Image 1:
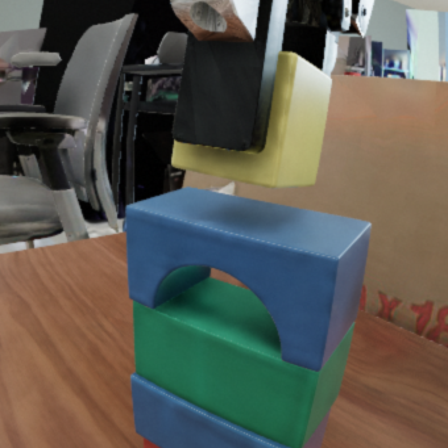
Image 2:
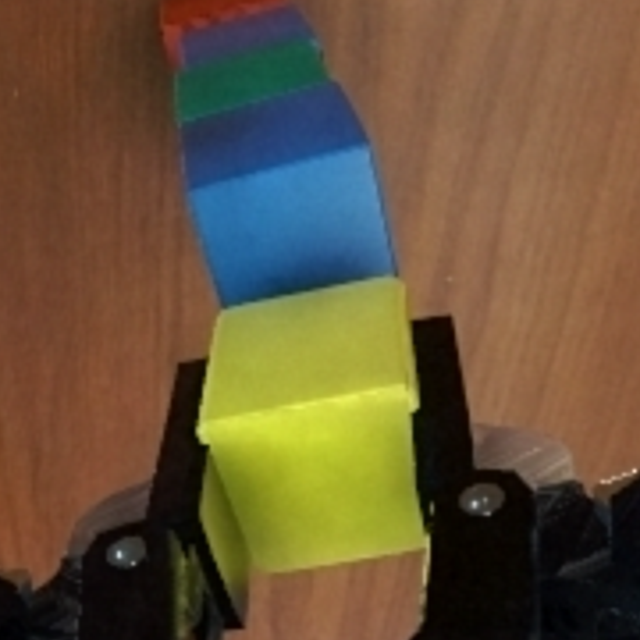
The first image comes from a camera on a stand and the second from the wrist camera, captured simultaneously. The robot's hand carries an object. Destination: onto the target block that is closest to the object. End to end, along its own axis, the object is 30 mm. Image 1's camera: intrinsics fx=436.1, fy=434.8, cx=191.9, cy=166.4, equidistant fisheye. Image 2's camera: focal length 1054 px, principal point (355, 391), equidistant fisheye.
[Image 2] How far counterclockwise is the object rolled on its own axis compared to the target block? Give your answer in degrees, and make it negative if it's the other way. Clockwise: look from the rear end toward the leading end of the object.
+1

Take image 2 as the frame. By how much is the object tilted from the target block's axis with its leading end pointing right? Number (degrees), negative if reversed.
+10

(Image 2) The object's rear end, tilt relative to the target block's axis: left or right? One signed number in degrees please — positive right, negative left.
-10

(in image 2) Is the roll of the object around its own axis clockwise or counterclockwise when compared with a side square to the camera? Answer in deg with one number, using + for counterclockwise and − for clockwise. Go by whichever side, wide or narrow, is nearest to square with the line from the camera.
+15

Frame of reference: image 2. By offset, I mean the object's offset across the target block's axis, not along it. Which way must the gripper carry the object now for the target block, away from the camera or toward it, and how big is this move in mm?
Toward the camera, 0.6 mm.

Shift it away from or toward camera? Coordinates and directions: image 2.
Toward

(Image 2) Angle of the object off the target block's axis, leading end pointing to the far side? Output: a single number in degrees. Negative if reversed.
+3

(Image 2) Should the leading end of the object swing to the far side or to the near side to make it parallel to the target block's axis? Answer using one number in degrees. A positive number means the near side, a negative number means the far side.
+3
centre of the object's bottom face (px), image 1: (245, 177)
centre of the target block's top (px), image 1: (246, 213)
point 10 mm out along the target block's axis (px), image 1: (247, 176)
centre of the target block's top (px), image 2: (320, 329)
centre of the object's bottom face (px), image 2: (330, 365)
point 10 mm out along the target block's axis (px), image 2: (330, 363)
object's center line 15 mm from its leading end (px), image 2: (329, 423)
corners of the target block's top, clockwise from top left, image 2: (182, 194), (371, 141), (434, 440), (279, 484)
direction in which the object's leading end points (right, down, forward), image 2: [-0.01, -0.58, 0.81]
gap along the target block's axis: 9.6 mm
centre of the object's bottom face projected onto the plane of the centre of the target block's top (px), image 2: (320, 332)
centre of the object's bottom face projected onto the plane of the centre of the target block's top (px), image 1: (244, 213)
